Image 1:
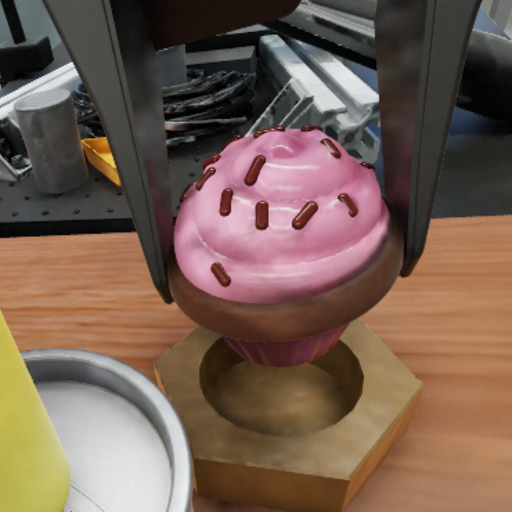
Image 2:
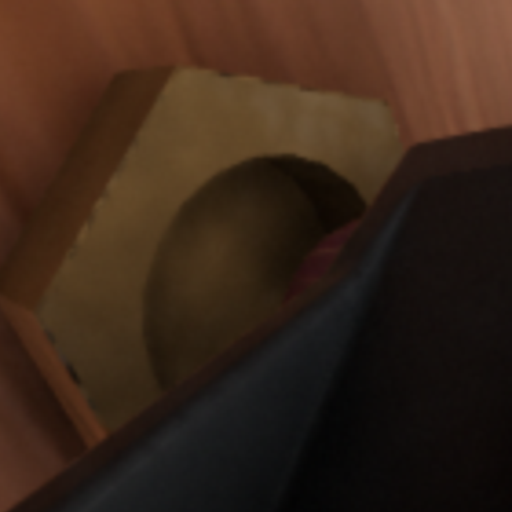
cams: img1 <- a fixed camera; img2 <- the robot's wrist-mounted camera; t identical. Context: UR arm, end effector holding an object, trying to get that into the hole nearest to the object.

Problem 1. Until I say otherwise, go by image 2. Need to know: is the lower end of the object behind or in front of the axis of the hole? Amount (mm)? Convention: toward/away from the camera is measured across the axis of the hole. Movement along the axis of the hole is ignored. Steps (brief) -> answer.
Image 2: leading end at [351, 325], hole at [279, 305]
Image 1: leading end at [282, 327], hole at [277, 372]
Let g be the gap along the axis, d the offset away from image 2's camera, and s the offset downward in image 2
s ≈ -0.4 mm
In image 2 it looks 10.3 mm out along the axis: 0.59 g + 0.81 d = 10.3
In image 1 it looks 11.9 mm out along the axis: 0.69 g - 0.49 d + 0.53 s = 11.9
Solving: g = 17.5 mm, d = 0.0 mm
So: 0.0 mm
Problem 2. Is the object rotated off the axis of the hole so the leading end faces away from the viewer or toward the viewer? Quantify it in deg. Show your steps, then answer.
Leading end at [351, 325]
10 mm back along its center line: [406, 343]
If it were straight, that would be at [400, 340]
The difference has a component of 6.9 px away from the viewer
At about 5.44 px/mm, that's 6.9 / 5.44 = 1.3 mm
Its back end leans asin(1.3 / 10) = 7° that way, so its leading end points toward the viewer
So: toward, 7°
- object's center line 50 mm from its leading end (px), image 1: [268, 143]
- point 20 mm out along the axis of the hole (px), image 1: [281, 319]
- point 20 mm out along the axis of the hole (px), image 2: [362, 332]
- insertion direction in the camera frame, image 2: [-0.60, -0.24, 0.76]
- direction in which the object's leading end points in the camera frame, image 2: [-0.68, -0.27, 0.68]
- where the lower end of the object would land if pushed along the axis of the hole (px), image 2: [279, 302]
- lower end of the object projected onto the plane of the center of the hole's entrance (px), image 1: [279, 372]
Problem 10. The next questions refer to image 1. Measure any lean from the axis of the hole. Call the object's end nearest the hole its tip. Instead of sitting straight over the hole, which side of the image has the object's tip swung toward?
Right
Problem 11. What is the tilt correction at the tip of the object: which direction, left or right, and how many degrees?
Left, 6°
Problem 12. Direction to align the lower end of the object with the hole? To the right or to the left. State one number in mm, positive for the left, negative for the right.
+0.4
